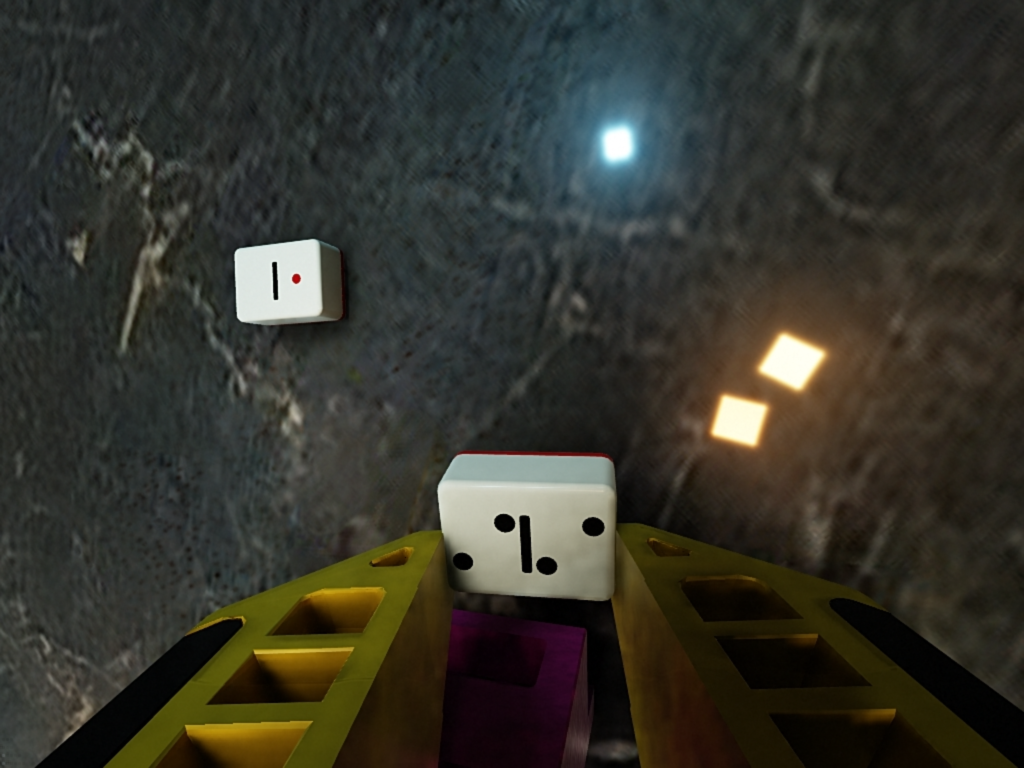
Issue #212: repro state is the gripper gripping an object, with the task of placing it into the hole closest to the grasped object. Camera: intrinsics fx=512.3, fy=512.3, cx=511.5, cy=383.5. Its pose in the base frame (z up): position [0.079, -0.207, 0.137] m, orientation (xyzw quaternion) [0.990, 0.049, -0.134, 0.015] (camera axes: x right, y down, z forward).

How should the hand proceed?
Swing the object's tail end 4.8 degrees farther from the camera, pivoting on its leading end. Twist it 6.5 degrees clockwise, as seen from its tail end. Move the object 12.3 mm left and 14.2 mm farther from the camera. Then slide it straight in.

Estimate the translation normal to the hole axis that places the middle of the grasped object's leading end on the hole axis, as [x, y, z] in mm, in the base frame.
[-16.2, 0.7, -9.4]

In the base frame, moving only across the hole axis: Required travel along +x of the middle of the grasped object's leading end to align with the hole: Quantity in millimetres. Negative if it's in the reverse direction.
-16.2

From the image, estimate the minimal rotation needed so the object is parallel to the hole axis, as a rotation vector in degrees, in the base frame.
[-5, -1, 1]

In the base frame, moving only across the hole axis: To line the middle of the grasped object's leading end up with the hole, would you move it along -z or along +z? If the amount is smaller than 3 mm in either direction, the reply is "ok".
-z

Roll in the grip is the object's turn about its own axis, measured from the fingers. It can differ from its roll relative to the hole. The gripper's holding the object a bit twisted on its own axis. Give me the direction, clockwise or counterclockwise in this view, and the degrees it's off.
Clockwise, 8.1°

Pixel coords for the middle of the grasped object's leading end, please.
(533, 574)

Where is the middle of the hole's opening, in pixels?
(475, 651)

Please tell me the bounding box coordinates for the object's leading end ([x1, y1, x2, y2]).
[447, 548, 614, 605]

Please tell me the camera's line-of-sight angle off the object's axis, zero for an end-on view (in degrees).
51.9 degrees

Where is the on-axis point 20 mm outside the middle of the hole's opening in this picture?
(470, 570)

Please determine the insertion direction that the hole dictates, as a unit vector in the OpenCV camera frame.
[0.04, 0.97, 0.22]

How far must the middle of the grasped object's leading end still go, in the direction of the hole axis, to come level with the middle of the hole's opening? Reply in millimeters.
27.5 mm

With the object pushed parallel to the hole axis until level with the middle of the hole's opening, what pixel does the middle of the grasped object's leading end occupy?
(538, 700)
